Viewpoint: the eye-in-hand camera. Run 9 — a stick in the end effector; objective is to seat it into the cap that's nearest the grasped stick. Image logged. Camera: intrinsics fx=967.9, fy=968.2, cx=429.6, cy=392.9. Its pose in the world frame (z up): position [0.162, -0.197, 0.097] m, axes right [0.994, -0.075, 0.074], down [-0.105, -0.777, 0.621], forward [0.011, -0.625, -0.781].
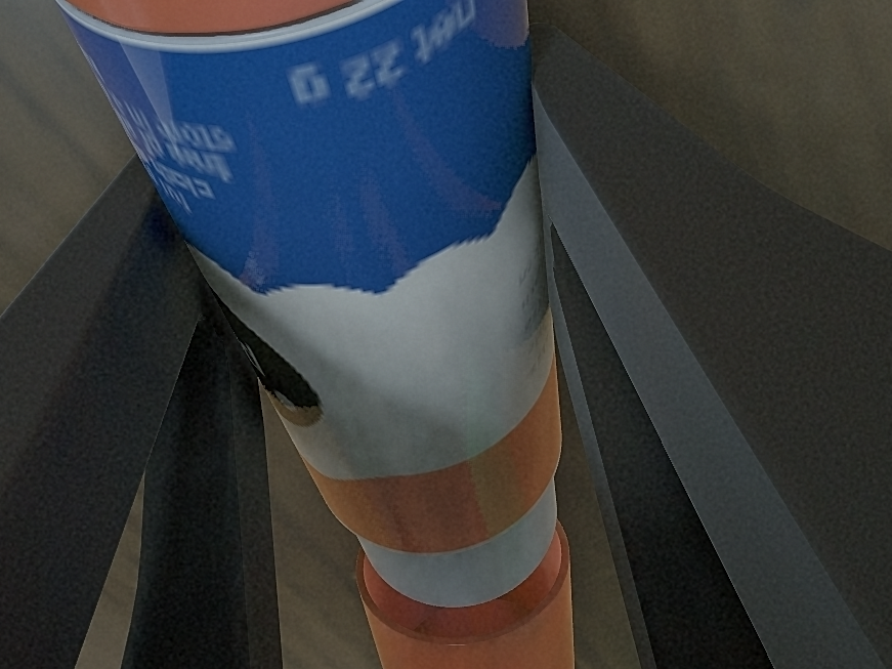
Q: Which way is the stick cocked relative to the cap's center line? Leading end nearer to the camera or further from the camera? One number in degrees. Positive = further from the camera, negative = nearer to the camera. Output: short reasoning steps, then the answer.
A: If it were straight, the stick would be seen about 44° from end-on
It's seen about 27° from end-on
Its back end leans 44 - 27 = 17° nearer to the camera, so its leading end points further from the camera
Final answer: +17

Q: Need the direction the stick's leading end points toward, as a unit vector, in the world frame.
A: [0.10, -0.95, -0.30]

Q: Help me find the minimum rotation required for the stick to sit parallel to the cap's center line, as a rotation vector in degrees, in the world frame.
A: [-17, -1, -3]

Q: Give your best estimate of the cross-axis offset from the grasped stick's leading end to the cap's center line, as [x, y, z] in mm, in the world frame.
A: [-0.4, 0.0, 0.2]

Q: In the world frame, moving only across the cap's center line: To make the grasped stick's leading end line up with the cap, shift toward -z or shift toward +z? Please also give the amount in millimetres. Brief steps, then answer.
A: Move to the right ≈ -0.4 mm, along [1.00, 0.06, -0.03]
Move further from the camera ≈ -0.2 mm, along [-0.03, 0.00, -1.00]
z: -0.4 × -0.03 + -0.2 × -1.0 = 0.2 mm
Final answer: 0.2 mm +z

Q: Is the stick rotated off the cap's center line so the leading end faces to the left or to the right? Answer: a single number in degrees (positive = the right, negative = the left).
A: +3

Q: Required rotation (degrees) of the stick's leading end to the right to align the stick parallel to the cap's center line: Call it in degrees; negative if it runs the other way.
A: -3
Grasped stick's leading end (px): [457, 512]
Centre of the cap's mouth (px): [461, 555]
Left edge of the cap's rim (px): [362, 572]
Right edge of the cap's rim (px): [559, 538]
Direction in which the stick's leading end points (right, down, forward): [0.15, 0.54, 0.83]
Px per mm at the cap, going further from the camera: 5.9
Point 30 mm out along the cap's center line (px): [429, 369]
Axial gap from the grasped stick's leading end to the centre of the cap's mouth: 7.5 mm
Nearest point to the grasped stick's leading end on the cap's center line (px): [454, 514]
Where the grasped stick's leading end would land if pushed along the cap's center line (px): [464, 553]
